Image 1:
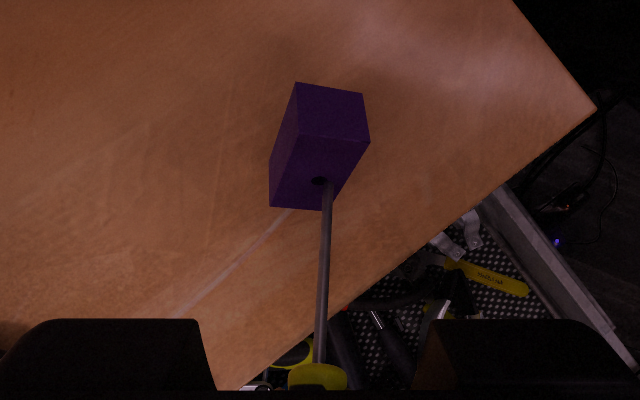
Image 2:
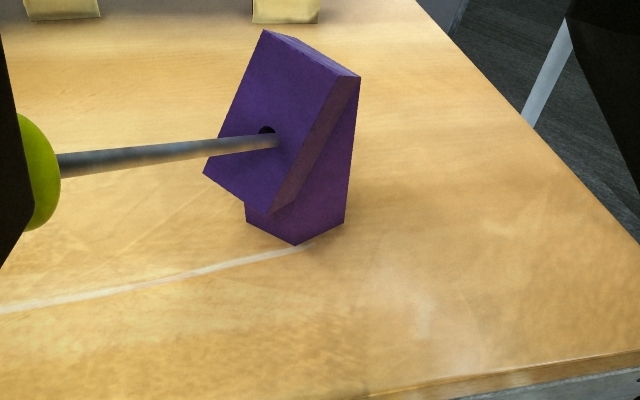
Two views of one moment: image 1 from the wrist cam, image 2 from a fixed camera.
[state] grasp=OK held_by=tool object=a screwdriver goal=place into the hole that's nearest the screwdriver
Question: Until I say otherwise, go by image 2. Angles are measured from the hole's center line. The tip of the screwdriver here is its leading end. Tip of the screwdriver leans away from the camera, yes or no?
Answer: No
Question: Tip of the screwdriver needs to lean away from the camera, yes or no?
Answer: Yes
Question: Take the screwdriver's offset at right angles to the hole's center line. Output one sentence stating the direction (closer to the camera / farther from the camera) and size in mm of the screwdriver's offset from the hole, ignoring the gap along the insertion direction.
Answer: The screwdriver is 3.8 mm closer to the camera.
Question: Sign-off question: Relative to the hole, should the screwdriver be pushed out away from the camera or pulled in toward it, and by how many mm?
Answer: Out away from the camera, 3.8 mm
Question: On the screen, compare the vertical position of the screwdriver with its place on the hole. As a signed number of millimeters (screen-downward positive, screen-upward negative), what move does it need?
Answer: -1.5 mm
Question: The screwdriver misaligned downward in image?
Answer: Yes
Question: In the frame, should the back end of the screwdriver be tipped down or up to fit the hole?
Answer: down
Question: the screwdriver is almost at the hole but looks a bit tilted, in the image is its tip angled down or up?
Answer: its tip is angled down.
